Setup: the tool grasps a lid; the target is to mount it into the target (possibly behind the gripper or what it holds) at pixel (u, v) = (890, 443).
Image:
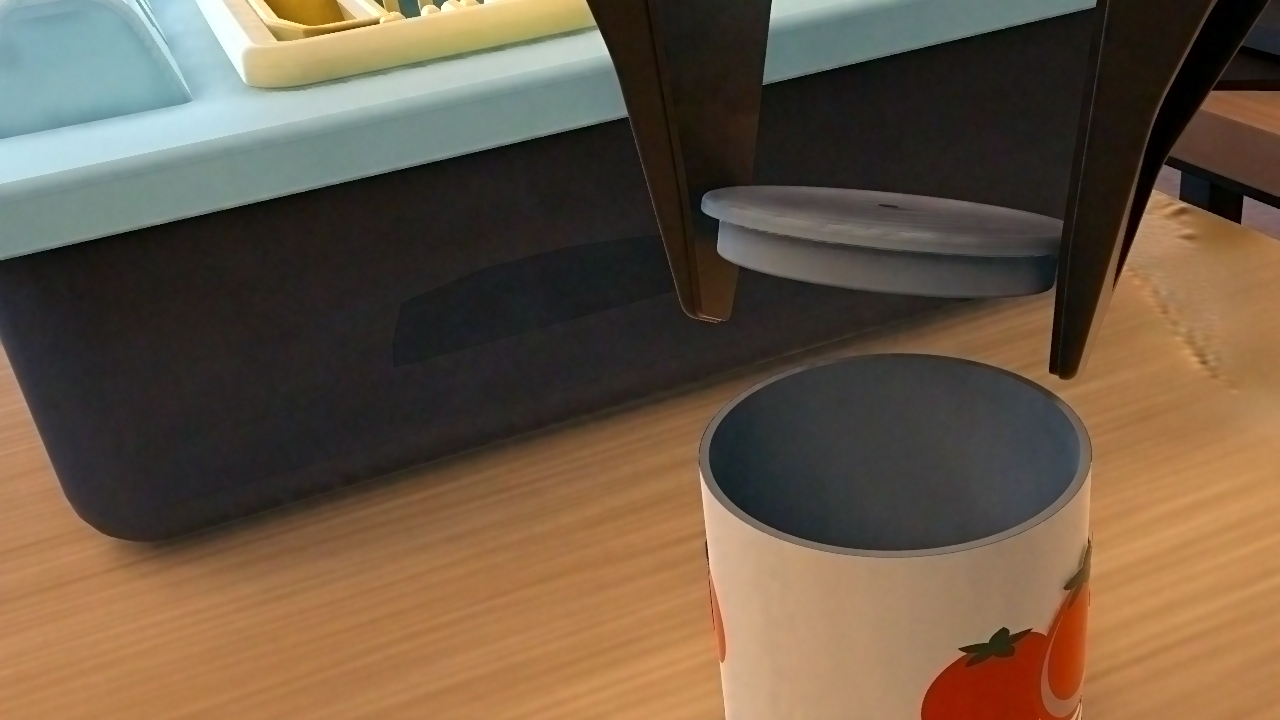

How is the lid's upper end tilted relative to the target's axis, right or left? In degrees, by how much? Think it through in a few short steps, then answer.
Leading end at (882, 266)
10 mm back along its center line: (891, 186)
If it were straight, that would be at (879, 191)
The difference has a component of 12.1 px right
At about 8.34 px/mm, that's 12.1 / 8.34 = 1.5 mm
Its upper end leans asin(1.5 / 10) = 9° that way, so its leading end points left
Answer: 9° right
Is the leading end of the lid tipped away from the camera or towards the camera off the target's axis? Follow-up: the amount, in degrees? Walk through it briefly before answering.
If it were straight, the lid would be seen about 66° from end-on
It's seen about 82° from end-on
Its upper end leans 82 - 66 = 16° away from the camera, so its leading end points towards the camera
Answer: 16° towards
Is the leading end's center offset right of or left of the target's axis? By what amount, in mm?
0.3 mm left
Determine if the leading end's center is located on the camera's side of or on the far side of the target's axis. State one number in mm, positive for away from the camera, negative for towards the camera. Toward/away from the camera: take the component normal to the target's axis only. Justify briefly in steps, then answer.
Leading end at (882, 266), target at (890, 443)
Gap along the axis ≈ 12.7 mm
Pushed straight in, it lands at (884, 356)
Its miss has a component of 86.2 px away from the camera
Scale that way ≈ 4.07 px/mm
Offset = 86.2 / 4.07 = 21.2 mm
Answer: 21.2
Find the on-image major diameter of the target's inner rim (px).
372
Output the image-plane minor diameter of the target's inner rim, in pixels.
193
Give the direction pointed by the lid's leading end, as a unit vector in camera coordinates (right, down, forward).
[-0.08, 0.97, 0.23]
